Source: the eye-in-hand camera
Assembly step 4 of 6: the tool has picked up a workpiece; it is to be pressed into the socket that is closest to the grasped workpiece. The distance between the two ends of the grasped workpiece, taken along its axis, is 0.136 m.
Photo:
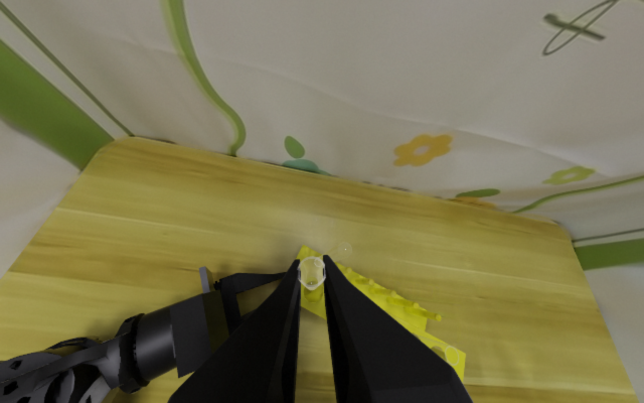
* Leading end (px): (311, 283)
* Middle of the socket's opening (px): (313, 291)
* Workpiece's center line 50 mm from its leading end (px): (311, 281)
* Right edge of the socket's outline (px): (323, 291)
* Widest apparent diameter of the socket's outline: 22 px
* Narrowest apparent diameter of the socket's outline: 20 px
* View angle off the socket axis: 9°
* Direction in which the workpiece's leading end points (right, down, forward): [-0.05, 0.44, 0.90]
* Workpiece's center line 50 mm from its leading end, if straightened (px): (319, 284)
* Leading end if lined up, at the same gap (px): (314, 291)
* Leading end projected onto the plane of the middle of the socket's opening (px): (311, 283)
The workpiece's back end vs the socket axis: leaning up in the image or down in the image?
Up
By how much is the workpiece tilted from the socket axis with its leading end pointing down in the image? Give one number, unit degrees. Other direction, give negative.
3
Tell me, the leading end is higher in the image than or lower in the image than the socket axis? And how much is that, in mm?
Higher, 9 mm
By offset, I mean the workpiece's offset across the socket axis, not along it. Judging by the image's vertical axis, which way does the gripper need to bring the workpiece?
Down
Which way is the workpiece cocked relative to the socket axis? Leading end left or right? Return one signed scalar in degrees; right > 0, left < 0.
8
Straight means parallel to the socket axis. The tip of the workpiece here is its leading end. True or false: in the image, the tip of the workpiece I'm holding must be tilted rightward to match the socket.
False
